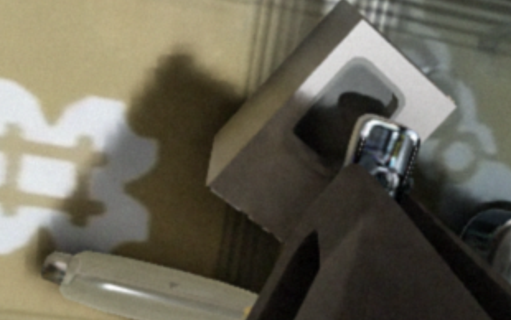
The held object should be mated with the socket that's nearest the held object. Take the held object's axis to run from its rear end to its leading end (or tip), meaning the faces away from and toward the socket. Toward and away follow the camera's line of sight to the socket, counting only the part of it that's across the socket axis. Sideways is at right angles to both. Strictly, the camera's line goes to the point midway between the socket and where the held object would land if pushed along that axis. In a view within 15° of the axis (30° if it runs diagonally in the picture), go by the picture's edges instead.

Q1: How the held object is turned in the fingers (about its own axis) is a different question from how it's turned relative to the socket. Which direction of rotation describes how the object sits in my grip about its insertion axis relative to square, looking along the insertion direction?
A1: Counterclockwise

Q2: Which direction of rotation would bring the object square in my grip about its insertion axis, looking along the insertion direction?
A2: Clockwise

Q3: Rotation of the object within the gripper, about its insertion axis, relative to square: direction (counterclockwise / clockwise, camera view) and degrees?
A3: counterclockwise, 16°

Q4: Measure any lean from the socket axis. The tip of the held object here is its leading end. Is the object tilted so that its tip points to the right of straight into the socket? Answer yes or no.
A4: no

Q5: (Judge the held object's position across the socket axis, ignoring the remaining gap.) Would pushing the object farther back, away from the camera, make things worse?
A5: Yes

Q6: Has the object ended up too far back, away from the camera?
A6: Yes

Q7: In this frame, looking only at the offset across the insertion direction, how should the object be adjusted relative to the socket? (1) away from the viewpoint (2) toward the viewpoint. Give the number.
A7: 2

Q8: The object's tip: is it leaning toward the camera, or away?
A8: away

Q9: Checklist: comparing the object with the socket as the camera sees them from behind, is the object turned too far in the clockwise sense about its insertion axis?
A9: No

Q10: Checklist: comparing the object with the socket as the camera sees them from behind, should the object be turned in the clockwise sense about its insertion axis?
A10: Yes

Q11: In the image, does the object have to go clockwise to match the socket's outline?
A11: Yes.
